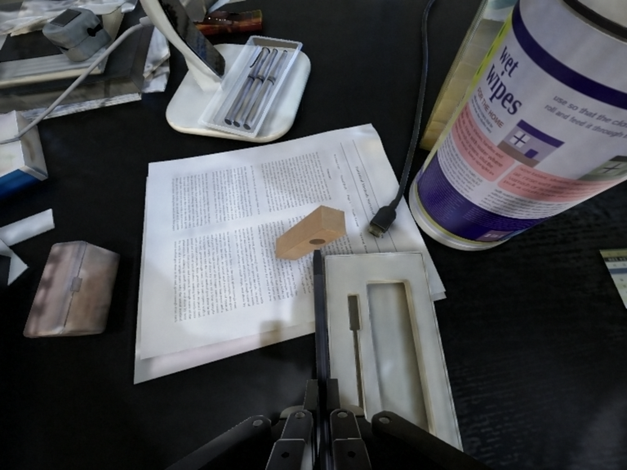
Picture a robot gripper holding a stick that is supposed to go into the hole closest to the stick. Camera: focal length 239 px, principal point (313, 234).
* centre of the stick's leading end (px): (317, 249)
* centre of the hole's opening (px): (317, 241)
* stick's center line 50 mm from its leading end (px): (320, 314)
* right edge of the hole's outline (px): (325, 241)
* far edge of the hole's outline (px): (317, 244)
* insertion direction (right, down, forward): [-0.03, -0.93, 0.37]
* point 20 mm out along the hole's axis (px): (318, 266)
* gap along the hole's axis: 5.5 mm
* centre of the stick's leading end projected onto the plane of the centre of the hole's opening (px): (316, 242)
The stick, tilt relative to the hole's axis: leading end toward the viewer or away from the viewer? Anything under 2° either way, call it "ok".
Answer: ok
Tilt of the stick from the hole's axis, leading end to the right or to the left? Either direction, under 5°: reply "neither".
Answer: neither
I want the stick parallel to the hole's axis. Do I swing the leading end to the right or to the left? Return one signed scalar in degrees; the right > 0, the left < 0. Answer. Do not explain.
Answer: 1
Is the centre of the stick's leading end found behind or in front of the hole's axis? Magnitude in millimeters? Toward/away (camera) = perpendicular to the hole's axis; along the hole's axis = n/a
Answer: Hard to tell from this view: probably between 3.0 mm in front and 7.0 mm behind. I'd look again from closer, or from another side.
